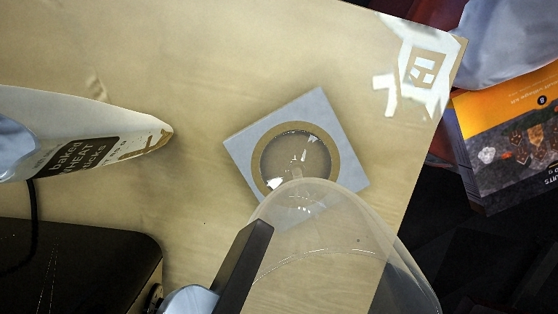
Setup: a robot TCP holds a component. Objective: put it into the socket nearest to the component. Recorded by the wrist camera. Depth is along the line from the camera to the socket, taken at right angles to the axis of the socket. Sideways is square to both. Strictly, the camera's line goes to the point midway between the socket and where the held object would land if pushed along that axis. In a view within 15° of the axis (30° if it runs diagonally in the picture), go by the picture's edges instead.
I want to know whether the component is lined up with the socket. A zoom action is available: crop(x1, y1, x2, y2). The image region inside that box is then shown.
crop(180, 44, 450, 314)
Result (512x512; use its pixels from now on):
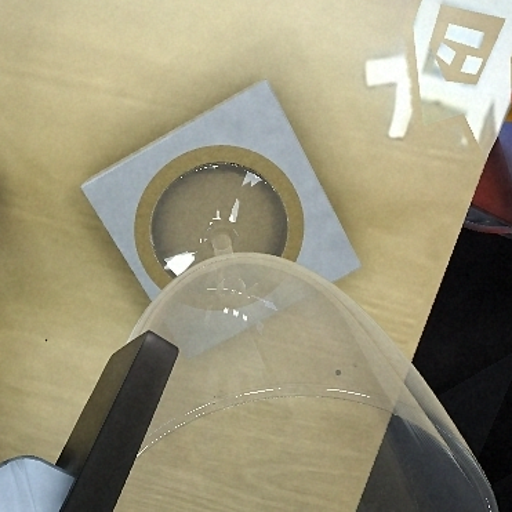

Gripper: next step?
Swing the component's back end 3° right and 2° toward the camera, pivoting on its leading end. Move the component 1 mm away from the camera. Then guide it straight in.
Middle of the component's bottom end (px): (219, 231)
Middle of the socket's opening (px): (219, 230)
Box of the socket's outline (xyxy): [150, 162, 287, 295]

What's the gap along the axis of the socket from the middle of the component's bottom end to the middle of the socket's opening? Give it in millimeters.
Can't tell exactly from this far: about 0 to 21 mm. A closer look would settle it.
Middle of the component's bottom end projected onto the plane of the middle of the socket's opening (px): (218, 229)
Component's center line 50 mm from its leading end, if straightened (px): (230, 257)
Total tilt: 4°
